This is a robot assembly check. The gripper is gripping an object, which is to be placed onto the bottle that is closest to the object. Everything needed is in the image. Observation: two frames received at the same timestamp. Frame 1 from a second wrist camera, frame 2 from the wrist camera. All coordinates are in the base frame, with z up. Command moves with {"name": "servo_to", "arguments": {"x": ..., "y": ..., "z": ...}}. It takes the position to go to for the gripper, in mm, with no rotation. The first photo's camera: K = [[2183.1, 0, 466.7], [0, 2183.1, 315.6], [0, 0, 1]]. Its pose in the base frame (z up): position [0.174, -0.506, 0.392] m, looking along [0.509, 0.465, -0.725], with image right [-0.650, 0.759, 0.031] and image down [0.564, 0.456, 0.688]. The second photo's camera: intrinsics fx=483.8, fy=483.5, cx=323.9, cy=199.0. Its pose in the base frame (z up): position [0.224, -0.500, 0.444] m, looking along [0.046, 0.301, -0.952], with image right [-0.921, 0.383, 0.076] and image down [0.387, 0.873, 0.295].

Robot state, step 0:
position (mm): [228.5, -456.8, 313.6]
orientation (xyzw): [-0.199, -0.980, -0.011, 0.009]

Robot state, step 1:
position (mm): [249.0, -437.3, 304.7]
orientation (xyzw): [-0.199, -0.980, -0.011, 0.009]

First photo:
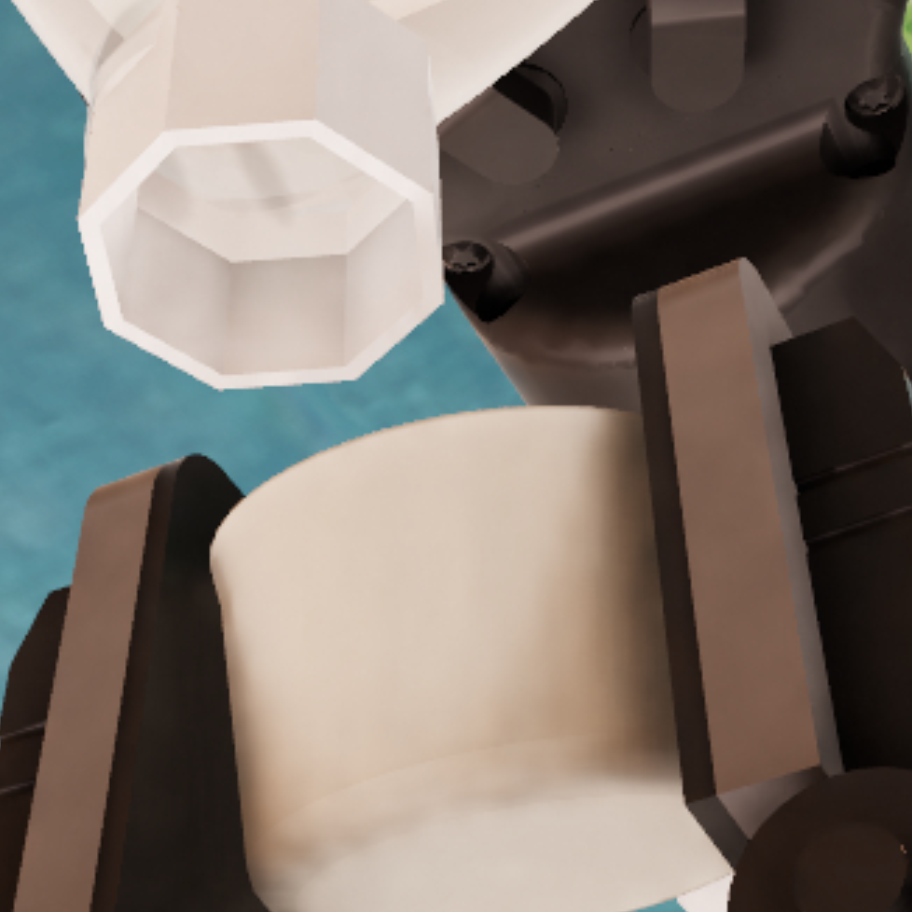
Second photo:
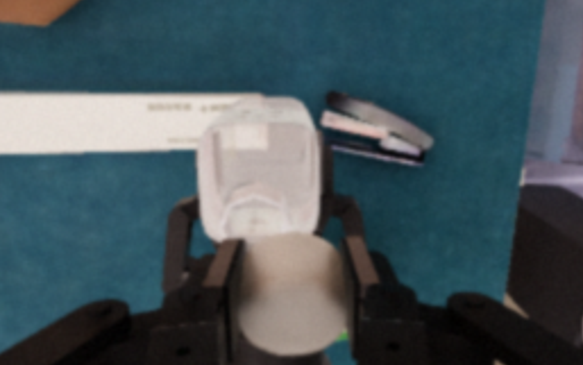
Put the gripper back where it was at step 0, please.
{"name": "servo_to", "arguments": {"x": 228.5, "y": -456.8, "z": 313.6}}
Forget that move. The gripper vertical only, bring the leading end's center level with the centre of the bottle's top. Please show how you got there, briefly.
Now at [249.0, -437.3, 304.7]
Move by [0.0, 0.0, -26.7]
x: 249.0 + 0.0 = 249.0
y: -437.3 + 0.0 = -437.3
z: 304.7 - 26.7 = 278.0
So: {"name": "servo_to", "arguments": {"x": 249.0, "y": -437.3, "z": 278.0}}
